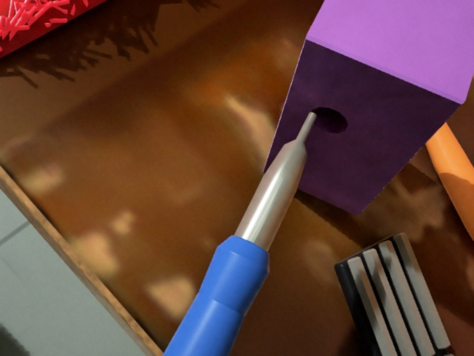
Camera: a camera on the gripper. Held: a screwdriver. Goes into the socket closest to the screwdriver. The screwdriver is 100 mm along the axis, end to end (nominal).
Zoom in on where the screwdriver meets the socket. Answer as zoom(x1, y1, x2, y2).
zoom(200, 40, 430, 270)
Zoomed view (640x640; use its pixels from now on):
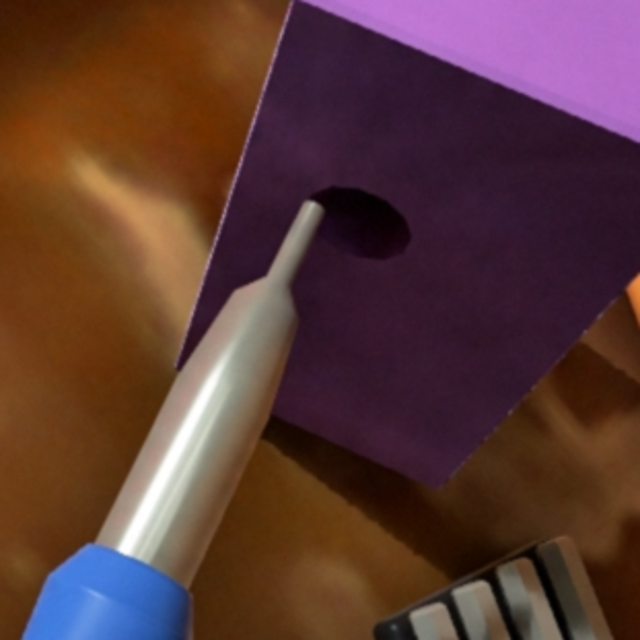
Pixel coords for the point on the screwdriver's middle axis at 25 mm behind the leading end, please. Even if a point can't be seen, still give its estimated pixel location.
(154, 541)
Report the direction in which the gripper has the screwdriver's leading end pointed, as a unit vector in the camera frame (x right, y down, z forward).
[0.44, -0.86, 0.25]
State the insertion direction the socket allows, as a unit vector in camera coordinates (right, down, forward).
[0.42, -0.81, 0.41]
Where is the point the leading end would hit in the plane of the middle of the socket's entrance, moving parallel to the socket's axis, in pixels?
(326, 182)
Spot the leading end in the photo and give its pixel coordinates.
(314, 207)
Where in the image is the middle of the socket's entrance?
(357, 224)
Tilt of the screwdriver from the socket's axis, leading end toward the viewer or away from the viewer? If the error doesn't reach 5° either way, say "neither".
toward
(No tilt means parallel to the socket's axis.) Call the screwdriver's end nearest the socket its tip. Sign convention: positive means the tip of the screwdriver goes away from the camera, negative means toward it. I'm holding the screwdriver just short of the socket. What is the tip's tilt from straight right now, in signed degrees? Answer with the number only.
-10
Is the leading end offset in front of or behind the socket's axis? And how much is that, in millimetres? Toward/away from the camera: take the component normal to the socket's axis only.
in front, 2.9 mm
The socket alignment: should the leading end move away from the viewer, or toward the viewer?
away
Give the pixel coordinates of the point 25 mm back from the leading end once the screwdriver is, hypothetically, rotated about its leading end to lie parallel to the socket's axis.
(164, 525)
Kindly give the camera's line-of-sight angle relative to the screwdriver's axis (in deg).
64°
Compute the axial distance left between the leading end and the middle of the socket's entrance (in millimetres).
2.3 mm
